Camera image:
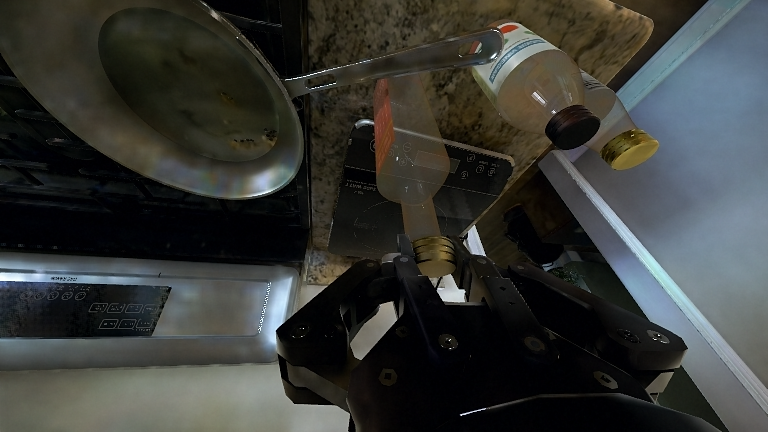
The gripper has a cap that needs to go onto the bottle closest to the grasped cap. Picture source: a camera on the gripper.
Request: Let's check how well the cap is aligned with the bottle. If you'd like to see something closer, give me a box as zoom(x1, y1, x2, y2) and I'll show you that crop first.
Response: zoom(380, 200, 480, 300)
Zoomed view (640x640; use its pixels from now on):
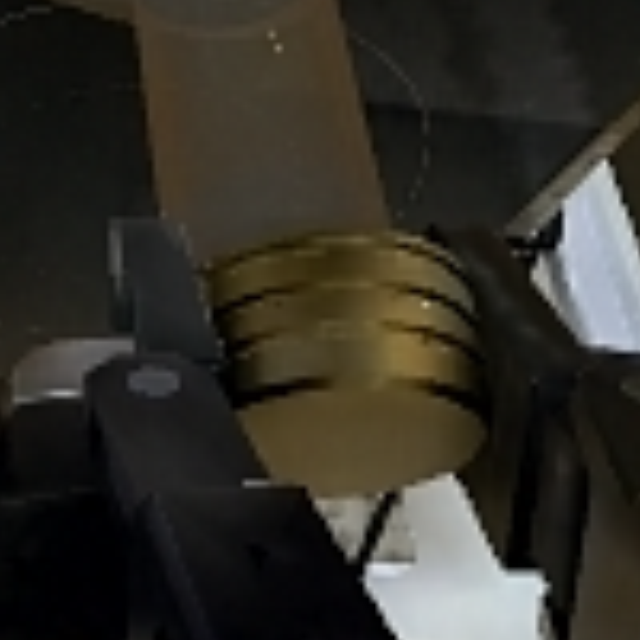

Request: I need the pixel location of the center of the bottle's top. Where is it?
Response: (279, 258)

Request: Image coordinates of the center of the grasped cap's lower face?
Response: (320, 299)

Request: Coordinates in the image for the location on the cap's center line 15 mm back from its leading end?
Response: (336, 432)

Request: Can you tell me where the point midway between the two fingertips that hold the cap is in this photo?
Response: (294, 299)

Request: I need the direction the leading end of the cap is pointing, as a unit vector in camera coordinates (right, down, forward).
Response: [0.01, -0.82, 0.58]

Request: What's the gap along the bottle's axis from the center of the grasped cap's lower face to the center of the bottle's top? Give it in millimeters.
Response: 6 mm

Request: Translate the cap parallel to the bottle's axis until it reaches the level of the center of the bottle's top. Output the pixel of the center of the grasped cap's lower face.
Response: (311, 254)

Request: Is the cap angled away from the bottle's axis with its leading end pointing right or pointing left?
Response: right

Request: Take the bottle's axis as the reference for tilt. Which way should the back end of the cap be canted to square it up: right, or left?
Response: It should be canted right.

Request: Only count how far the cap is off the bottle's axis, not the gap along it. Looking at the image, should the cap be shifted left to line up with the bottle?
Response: Yes

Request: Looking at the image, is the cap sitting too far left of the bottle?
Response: No
